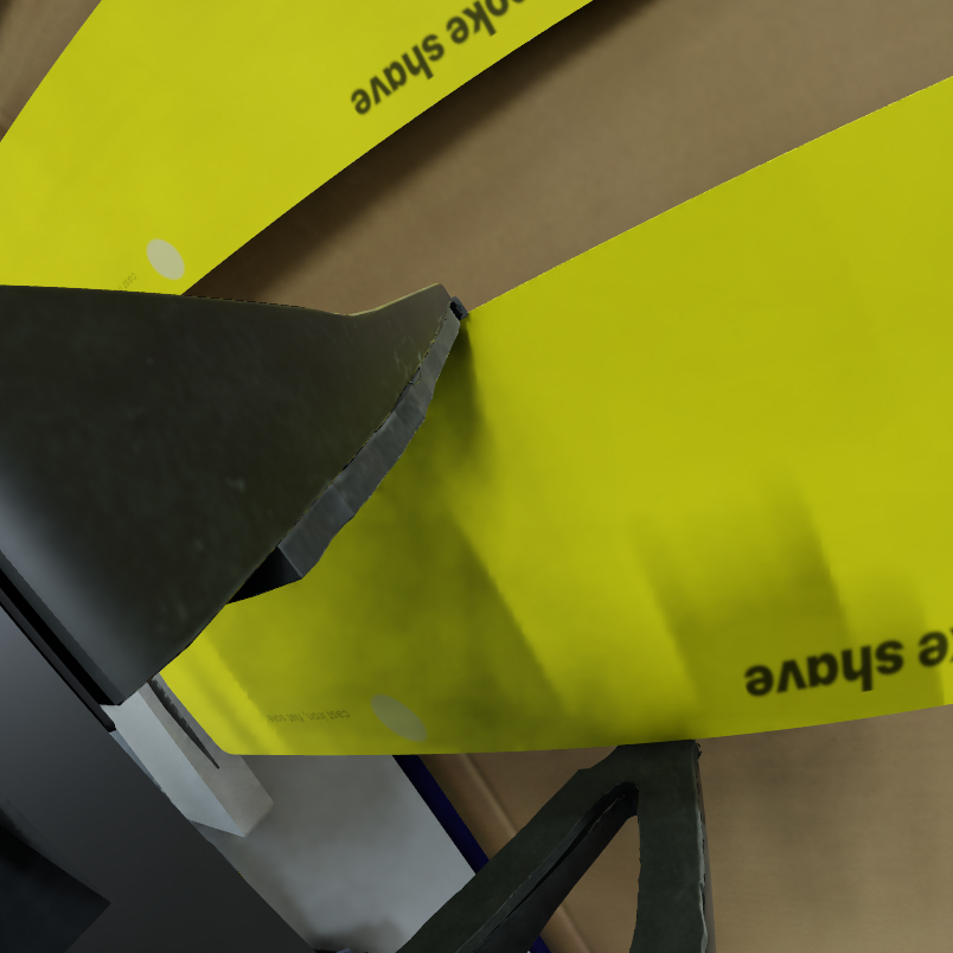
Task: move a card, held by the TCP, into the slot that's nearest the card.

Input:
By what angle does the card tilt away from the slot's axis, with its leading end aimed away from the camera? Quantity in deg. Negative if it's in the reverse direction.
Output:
-3.0

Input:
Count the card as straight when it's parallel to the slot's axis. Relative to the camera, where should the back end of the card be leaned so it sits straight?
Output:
Toward the camera

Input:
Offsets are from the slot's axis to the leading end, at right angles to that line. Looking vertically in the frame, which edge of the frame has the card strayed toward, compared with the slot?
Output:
The top edge

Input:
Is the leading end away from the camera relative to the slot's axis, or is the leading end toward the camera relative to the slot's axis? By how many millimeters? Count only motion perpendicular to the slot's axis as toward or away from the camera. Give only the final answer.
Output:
Toward, 5 mm

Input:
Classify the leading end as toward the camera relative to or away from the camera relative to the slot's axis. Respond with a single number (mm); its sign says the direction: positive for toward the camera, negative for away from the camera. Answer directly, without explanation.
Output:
+5

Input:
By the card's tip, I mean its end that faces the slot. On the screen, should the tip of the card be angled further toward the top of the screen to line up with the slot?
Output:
Yes

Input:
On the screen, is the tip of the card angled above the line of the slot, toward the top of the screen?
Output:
No

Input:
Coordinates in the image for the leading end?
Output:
(146, 650)

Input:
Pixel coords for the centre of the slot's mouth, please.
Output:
(145, 672)

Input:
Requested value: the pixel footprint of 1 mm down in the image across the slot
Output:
3.5

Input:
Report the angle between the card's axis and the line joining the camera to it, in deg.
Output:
29.3°

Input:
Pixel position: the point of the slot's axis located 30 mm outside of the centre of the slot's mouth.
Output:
(197, 671)

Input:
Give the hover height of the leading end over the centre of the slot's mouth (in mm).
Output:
12 mm

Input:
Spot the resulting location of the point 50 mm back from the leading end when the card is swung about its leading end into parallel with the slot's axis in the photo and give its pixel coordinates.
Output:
(250, 643)

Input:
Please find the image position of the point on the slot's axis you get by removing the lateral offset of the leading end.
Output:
(164, 672)

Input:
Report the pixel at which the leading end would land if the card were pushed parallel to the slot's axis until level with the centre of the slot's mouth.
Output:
(128, 651)
